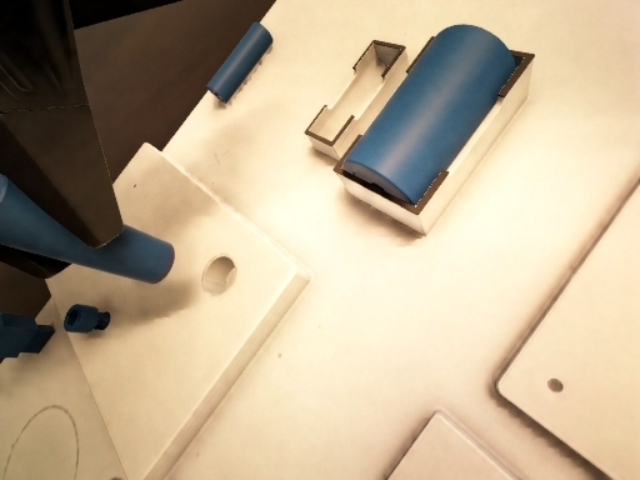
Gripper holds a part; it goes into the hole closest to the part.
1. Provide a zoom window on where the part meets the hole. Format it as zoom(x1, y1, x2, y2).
zoom(0, 70, 380, 450)
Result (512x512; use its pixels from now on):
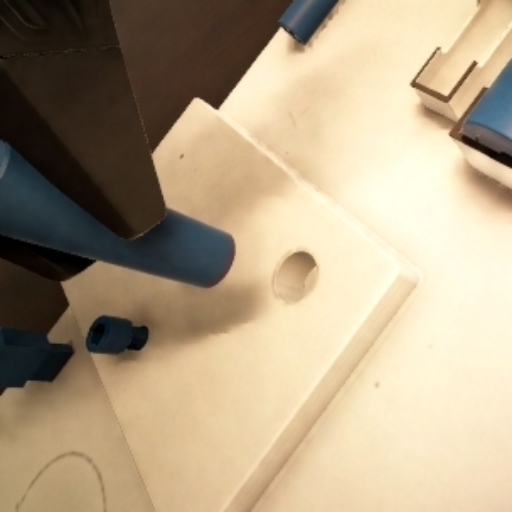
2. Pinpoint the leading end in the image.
(214, 259)
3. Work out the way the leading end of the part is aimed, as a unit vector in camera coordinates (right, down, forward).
[0.41, 0.34, 0.84]
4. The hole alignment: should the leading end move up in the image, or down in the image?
Up
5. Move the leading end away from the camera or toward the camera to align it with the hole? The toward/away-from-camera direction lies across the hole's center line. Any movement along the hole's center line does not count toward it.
Toward
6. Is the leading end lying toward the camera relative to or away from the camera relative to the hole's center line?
Away
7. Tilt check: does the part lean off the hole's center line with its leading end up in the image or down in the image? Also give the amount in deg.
Down, 1°
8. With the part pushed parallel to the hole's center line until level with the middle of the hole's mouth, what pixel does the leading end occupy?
(288, 284)
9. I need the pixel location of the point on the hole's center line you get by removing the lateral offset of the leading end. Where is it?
(222, 250)
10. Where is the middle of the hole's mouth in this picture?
(295, 276)
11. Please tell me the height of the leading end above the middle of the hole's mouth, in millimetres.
28.6 mm
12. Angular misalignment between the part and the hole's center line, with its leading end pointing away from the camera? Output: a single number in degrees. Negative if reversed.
0
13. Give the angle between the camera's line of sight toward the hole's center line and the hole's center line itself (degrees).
45°
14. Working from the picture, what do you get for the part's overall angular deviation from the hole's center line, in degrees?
1°
